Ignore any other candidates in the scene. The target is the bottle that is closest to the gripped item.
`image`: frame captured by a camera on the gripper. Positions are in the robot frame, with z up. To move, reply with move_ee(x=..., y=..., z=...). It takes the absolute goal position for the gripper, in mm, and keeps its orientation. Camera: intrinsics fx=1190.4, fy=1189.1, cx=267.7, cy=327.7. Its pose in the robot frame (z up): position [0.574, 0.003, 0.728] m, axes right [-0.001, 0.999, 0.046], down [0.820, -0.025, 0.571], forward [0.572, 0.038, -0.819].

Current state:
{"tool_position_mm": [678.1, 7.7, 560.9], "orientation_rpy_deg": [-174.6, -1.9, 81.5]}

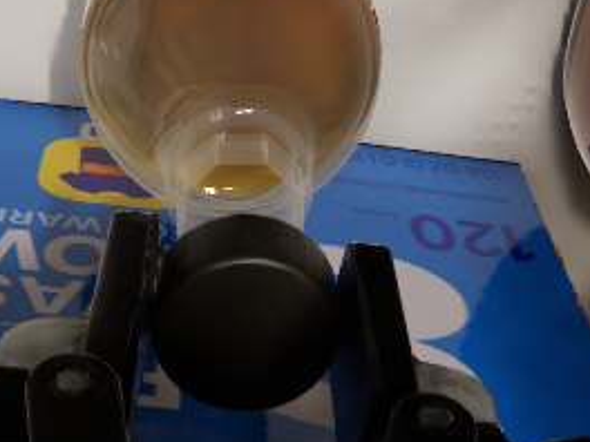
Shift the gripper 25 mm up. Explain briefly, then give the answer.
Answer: Now at [678.1, 7.7, 560.9]
Move by [0.0, 0.0, 25.0]
x: 678.1 + 0.0 = 678.1
y: 7.7 + 0.0 = 7.7
z: 560.9 + 25.0 = 585.9
So: move_ee(x=678.1, y=7.7, z=585.9)
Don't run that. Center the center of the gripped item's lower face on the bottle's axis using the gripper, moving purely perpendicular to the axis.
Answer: move_ee(x=678.0, y=7.9, z=560.9)
